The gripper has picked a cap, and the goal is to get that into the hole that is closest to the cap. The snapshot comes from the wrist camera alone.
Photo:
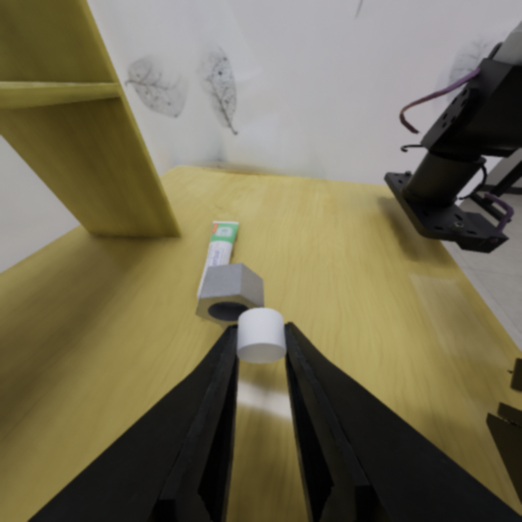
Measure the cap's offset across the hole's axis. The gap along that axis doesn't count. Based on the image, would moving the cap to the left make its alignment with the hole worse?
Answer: No
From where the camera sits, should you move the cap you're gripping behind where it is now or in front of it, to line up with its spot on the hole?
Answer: Behind
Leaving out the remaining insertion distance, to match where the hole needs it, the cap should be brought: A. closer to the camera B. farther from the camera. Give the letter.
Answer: B
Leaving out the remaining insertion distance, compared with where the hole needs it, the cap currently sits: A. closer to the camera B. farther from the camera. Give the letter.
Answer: A
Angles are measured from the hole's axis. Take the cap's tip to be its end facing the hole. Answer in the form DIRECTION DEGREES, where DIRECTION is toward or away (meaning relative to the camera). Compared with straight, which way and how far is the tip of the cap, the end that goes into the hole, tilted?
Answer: away 7
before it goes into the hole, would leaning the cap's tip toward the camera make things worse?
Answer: no
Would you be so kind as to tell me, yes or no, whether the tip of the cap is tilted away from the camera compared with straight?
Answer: Yes
